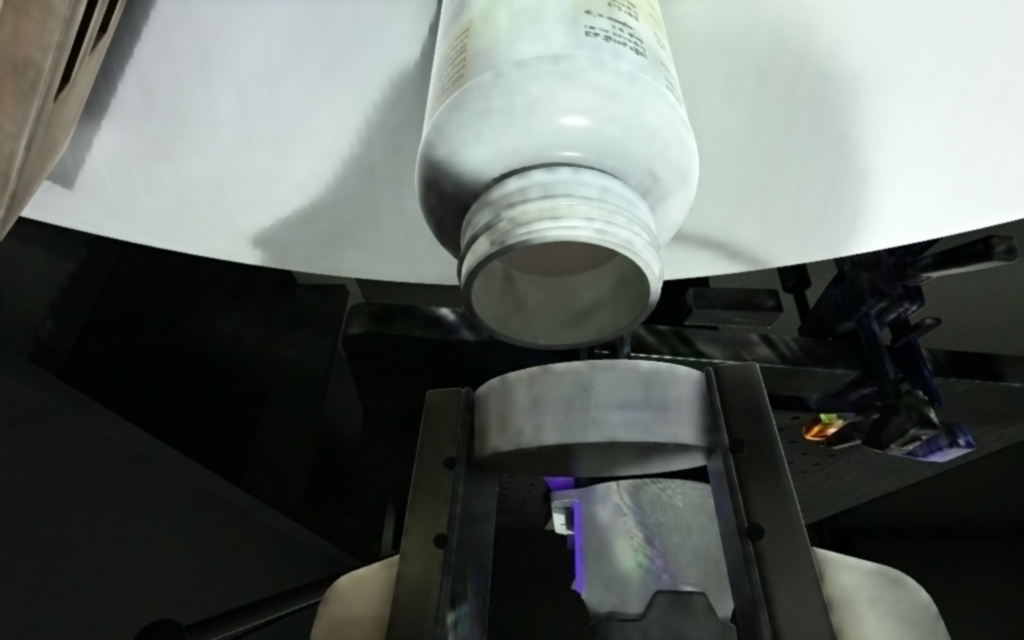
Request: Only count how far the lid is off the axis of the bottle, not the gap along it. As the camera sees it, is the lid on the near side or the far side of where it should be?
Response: the far side
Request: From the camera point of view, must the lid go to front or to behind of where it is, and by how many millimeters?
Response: To front, 6.4 mm
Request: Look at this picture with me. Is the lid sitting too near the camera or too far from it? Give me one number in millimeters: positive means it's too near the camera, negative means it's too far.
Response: -6.4 mm
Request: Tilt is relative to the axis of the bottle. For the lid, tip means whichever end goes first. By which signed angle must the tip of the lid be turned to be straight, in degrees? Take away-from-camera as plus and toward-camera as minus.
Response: +11°
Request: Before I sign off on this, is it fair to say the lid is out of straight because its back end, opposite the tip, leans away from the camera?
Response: Yes
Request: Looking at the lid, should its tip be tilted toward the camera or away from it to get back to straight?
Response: away
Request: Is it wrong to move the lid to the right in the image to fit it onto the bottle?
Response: Yes
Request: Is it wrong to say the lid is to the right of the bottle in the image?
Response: No
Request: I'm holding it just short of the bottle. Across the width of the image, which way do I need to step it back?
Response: To the left.
